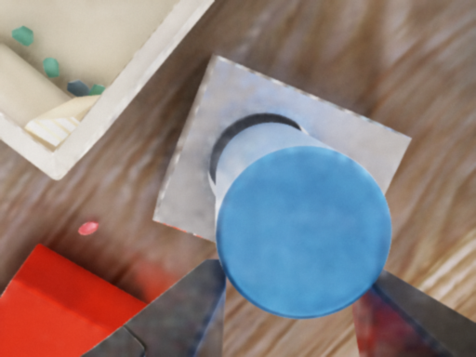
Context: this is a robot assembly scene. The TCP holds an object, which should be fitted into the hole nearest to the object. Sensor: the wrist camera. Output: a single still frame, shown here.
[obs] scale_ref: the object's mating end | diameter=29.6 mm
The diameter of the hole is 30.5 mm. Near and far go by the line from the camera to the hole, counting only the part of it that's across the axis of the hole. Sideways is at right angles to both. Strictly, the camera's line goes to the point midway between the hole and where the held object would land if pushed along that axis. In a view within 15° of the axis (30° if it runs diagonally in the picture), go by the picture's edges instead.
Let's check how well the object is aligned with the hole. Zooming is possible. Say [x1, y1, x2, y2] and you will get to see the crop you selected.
[150, 50, 410, 310]
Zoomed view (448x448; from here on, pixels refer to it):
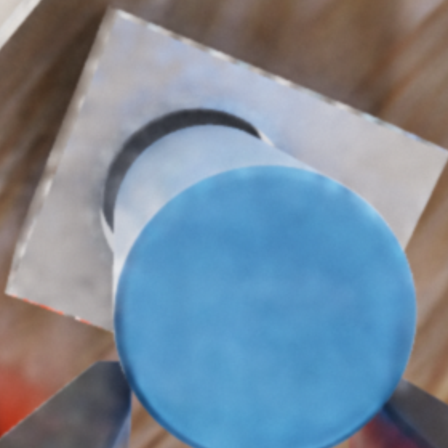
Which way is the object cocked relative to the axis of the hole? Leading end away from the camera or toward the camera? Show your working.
Leading end at (208, 219)
50 mm back along its center line: (254, 293)
If it were straight, that would be at (269, 331)
The difference has a component of 40.2 px toward the camera
At about 8.84 px/mm, that's 40.2 / 8.84 = 4.5 mm
Its back end leans asin(4.5 / 50) = 5° that way, so its leading end points away from the camera
=> away
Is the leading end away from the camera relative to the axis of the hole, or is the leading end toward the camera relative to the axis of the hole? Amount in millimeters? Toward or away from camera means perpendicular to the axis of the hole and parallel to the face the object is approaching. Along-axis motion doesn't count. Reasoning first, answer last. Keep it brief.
Leading end at (208, 219), hole at (196, 205)
Gap along the axis ≈ 2.1 mm
Pushed straight in, it lands at (206, 216)
Its miss has a component of 14.4 px away from the camera
Scale that way ≈ 6.11 px/mm
Offset = 14.4 / 6.11 = 2.4 mm
=> away, 2.4 mm
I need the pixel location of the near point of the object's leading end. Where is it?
(163, 136)
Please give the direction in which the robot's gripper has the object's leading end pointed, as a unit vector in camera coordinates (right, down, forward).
[-0.04, -0.16, 0.99]
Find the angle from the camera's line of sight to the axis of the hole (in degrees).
15°
